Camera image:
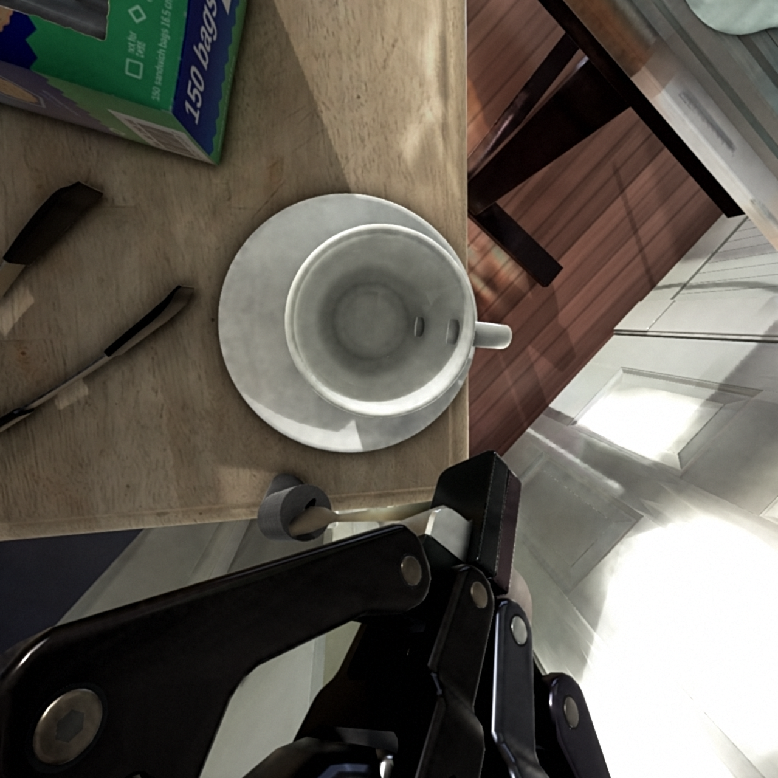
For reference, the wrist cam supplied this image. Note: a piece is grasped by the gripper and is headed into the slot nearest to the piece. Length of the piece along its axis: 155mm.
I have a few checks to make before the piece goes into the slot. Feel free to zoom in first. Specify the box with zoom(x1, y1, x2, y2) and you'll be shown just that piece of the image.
zoom(240, 470, 340, 570)
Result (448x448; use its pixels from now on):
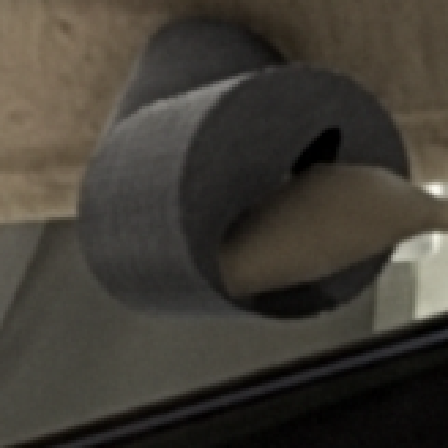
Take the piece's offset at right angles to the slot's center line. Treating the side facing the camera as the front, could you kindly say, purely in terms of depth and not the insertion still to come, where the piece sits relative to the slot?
In front of it
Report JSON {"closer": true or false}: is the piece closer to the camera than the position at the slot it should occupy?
{"closer": true}
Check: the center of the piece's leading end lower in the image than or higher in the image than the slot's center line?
lower
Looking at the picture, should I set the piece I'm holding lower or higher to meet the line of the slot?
higher
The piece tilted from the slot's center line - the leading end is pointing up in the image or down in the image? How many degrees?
0°
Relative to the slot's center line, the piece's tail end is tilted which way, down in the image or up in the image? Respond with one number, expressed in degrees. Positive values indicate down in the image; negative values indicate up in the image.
0
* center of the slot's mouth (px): (299, 188)
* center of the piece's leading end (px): (231, 232)
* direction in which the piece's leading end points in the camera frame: [-0.53, 0.29, 0.80]
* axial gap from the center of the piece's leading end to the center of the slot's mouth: 4.8 mm
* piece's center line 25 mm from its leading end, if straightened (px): (303, 224)
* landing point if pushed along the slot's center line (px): (219, 234)
